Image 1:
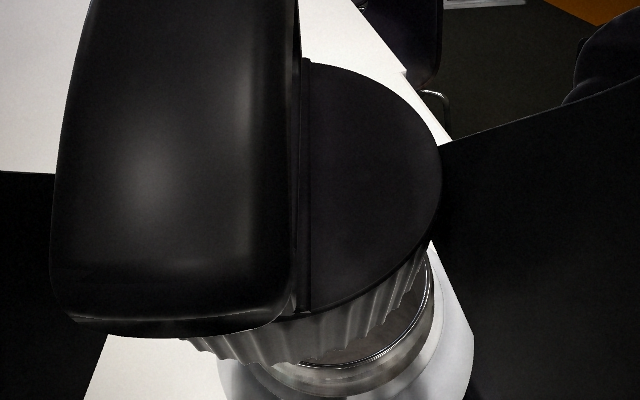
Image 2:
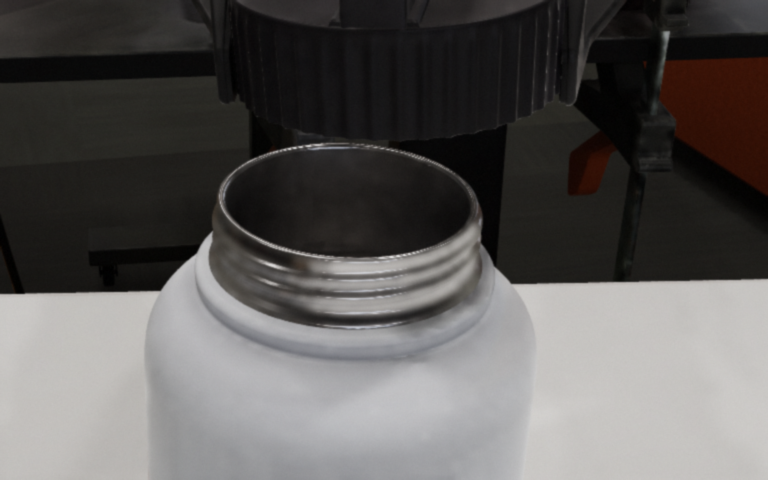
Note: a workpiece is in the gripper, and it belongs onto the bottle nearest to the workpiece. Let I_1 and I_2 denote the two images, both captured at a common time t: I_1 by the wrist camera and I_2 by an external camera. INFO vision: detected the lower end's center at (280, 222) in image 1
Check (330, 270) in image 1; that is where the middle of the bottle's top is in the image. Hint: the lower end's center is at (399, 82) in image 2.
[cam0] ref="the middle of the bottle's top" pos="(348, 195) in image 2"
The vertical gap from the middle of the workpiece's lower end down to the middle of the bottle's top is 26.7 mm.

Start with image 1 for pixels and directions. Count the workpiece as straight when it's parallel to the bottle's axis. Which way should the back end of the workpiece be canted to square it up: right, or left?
It should be canted left.
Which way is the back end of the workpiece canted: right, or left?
It's canted right.
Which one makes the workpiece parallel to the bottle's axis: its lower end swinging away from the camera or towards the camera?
towards
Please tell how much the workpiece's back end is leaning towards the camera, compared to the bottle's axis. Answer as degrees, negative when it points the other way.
3
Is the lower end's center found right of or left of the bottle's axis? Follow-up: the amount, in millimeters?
10 mm left
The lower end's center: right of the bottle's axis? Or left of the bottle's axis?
left
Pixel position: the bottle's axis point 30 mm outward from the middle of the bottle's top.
(318, 203)
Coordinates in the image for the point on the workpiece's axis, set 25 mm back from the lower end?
(267, 147)
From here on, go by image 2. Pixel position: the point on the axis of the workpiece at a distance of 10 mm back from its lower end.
(398, 36)
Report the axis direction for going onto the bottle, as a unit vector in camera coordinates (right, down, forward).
[-0.05, 0.88, 0.47]
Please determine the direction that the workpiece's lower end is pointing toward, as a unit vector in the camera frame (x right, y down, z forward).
[0.03, 0.90, 0.43]
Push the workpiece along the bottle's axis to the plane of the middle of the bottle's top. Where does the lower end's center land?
(392, 196)
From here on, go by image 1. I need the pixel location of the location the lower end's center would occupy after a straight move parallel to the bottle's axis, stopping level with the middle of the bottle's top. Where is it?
(297, 278)
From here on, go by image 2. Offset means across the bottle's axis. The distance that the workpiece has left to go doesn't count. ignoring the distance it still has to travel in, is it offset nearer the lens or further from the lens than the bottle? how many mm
further from the lens, 1 mm
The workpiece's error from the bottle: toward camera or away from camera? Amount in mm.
Away from camera, 1 mm.
